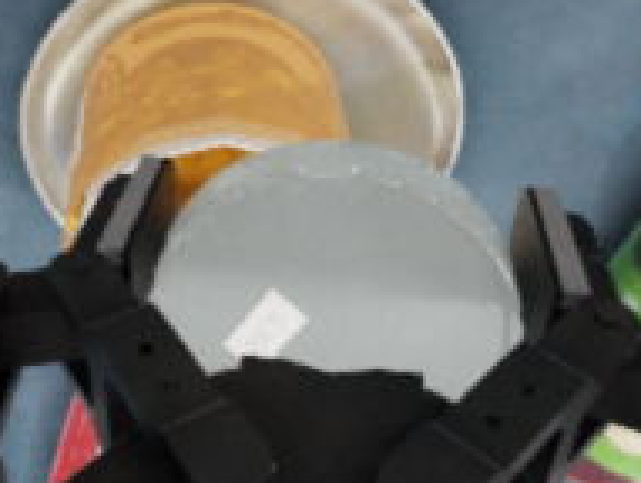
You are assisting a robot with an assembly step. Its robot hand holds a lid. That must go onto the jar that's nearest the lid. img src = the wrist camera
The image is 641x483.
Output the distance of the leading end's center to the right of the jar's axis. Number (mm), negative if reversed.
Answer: 27

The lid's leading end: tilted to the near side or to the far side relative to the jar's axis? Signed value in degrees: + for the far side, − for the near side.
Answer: 15

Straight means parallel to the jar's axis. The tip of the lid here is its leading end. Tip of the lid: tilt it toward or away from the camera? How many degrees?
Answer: Toward, 15°

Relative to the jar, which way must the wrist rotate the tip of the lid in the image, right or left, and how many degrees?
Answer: Left, 9 degrees

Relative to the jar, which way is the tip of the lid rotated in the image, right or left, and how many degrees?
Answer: Right, 9 degrees

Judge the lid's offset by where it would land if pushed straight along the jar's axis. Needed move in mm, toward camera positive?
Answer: -6 mm

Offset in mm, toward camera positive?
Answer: 6 mm
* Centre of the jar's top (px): (219, 257)
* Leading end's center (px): (332, 302)
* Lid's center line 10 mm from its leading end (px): (330, 326)
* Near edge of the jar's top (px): (201, 142)
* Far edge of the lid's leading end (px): (336, 441)
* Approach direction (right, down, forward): [-0.06, -0.61, 0.79]
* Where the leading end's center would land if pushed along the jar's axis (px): (319, 231)
